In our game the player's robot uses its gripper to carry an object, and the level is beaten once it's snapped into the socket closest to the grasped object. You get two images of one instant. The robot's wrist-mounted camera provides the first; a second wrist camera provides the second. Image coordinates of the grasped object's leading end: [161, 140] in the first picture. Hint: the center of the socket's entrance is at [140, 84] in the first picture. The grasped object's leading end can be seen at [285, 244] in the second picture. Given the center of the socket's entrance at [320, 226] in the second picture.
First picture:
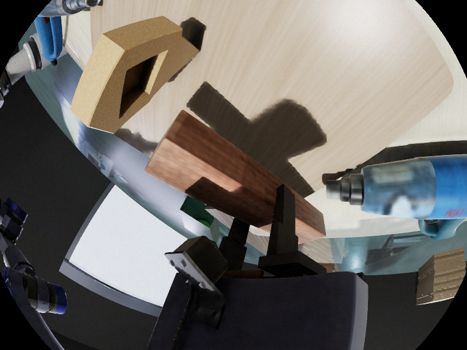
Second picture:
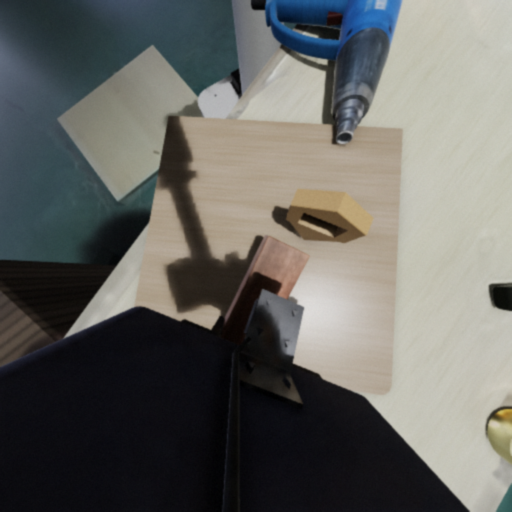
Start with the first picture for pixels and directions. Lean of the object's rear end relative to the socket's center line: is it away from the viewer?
yes

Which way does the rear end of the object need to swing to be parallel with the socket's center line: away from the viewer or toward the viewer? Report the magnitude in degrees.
toward, 8°

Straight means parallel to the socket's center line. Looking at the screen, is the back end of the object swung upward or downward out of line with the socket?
upward

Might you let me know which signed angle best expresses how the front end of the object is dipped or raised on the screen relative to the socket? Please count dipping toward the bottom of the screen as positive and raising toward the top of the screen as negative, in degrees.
+7°

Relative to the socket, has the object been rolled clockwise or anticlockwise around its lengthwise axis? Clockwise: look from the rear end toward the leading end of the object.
clockwise

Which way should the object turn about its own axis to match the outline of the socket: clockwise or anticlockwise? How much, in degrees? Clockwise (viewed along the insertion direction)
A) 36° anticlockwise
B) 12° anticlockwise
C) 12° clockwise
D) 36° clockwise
B

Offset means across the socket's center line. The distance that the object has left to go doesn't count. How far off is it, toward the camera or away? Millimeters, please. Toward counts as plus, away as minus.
-16 mm

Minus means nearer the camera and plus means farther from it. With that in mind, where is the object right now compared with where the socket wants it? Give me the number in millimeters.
+16 mm

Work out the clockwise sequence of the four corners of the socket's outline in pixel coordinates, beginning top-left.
[126, 70], [168, 49], [149, 94], [118, 119]

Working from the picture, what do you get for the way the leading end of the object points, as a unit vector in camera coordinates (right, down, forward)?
[-0.75, -0.47, -0.47]

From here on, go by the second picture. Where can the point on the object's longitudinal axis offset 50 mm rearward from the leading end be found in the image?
[262, 291]

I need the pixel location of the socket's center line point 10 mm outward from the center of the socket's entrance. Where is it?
[316, 235]

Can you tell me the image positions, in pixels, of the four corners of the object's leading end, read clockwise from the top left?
[265, 234], [268, 235], [310, 255], [299, 251]

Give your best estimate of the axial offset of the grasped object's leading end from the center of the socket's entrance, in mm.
30 mm

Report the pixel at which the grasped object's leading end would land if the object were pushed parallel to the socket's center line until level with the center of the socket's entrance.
[298, 215]

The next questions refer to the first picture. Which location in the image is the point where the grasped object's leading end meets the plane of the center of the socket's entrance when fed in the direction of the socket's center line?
[128, 113]

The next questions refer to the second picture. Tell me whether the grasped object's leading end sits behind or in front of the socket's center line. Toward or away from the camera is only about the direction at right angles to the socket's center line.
in front

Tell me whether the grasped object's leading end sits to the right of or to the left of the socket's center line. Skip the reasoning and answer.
left

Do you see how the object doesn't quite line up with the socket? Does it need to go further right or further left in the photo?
It needs to go further right.
